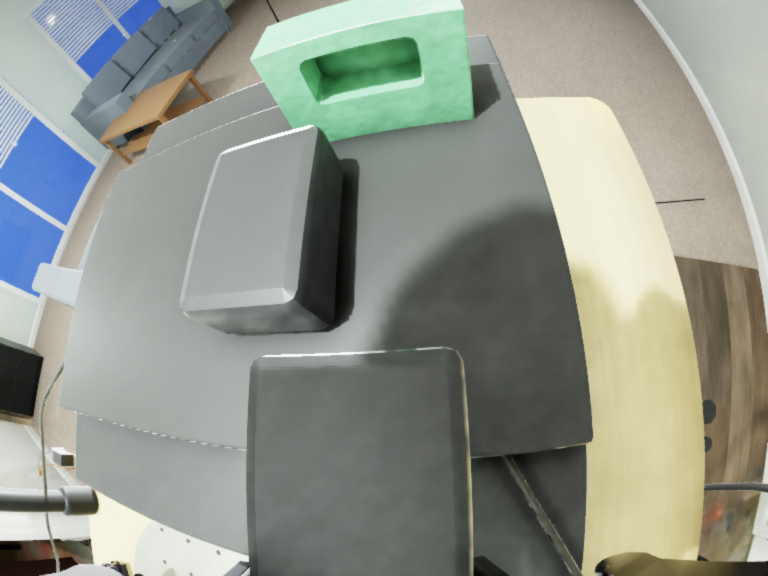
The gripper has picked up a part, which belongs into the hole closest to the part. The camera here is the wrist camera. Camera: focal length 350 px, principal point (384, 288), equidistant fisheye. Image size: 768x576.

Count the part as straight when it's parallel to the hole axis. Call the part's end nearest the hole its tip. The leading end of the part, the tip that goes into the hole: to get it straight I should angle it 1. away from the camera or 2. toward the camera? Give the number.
2
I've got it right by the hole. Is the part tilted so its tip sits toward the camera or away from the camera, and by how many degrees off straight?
Tip away from the camera, 3°
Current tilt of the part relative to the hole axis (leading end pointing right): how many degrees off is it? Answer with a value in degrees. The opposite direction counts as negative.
-1
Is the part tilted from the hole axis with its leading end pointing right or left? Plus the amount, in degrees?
1 deg left
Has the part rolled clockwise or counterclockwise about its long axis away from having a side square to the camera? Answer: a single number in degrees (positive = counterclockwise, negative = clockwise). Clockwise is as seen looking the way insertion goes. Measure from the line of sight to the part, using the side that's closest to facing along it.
12
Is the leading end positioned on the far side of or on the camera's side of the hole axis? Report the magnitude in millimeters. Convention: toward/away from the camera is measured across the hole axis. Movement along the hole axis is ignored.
0.3 mm to the far side
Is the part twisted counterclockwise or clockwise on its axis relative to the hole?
clockwise
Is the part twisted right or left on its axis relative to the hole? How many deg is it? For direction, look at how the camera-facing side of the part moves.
6 deg right
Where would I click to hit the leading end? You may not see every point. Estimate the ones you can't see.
(359, 361)
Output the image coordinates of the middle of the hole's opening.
(362, 72)
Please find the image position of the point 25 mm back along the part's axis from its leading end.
(359, 437)
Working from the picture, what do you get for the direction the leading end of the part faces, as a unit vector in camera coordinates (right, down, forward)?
[-0.03, -0.91, 0.41]
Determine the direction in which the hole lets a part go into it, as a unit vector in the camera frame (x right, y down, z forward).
[0.00, -0.93, 0.37]
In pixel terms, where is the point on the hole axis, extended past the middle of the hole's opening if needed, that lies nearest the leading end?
(347, 360)
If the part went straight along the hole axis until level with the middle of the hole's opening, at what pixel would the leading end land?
(369, 72)
